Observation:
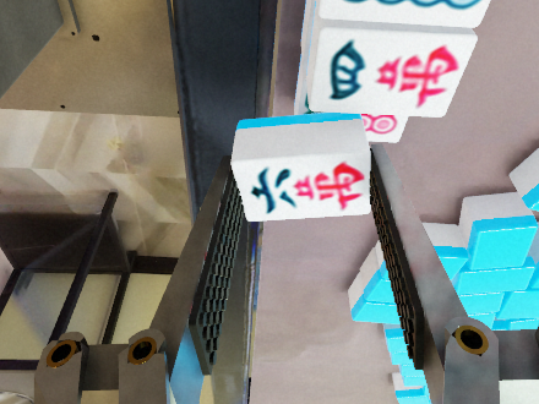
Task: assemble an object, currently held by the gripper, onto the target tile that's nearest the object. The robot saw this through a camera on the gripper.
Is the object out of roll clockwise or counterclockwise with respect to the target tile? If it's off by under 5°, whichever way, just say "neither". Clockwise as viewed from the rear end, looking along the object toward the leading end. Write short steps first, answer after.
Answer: Across its leading end, its midline runs from (245, 148) to (359, 139)
Matched to the target tile, that would run from (244, 140) to (358, 148)
So it's rolled about 12° counterclockwise
=> counterclockwise
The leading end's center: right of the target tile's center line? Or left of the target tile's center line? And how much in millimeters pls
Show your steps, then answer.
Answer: Leading end at (302, 144), target tile at (354, 113)
Gap along the axis ≈ 14.4 mm
Pushed straight on, it lands at (300, 121)
Its miss has a component of 54.1 px left
Scale that way ≈ 2.17 px/mm
Offset = 54.1 / 2.17 = 24.9 mm
=> 24.9 mm left
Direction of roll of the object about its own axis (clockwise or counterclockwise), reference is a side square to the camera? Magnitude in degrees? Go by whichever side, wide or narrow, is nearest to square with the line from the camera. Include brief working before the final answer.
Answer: Across its leading end, its midline runs from (245, 148) to (359, 139)
Square to the camera, that would run from (245, 145) to (359, 142)
So it's rolled about 4° counterclockwise
=> 4° counterclockwise
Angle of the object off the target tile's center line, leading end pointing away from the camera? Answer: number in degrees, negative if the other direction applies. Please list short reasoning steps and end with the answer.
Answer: If it were straight, the object would be seen about 48° from end-on
It's seen about 44° from end-on
Its rear end leans 48 - 44 = 4° towards the camera, so its leading end points away from the camera
=> 4
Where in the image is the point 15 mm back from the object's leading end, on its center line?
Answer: (303, 169)
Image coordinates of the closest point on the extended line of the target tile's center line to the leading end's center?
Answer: (359, 136)
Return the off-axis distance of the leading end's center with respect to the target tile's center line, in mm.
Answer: 24.9
